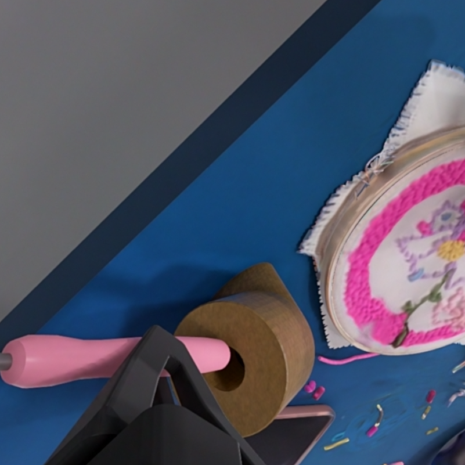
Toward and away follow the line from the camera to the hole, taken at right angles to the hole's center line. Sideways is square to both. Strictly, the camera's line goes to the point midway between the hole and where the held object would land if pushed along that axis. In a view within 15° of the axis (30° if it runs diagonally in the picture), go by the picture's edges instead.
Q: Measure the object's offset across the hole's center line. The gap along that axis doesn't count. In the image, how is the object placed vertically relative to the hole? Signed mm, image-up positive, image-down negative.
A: +6 mm
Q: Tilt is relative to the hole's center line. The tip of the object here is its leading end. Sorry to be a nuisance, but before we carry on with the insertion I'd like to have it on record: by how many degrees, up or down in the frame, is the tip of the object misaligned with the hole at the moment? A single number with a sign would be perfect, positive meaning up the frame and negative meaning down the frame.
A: -13°
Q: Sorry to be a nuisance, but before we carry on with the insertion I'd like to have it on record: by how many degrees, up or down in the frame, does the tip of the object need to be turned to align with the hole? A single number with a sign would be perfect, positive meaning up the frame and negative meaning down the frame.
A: +13°
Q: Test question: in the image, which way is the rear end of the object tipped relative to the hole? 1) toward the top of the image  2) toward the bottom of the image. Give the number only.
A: 1
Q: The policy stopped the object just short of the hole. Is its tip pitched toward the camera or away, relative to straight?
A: Its tip is pitched toward the camera.
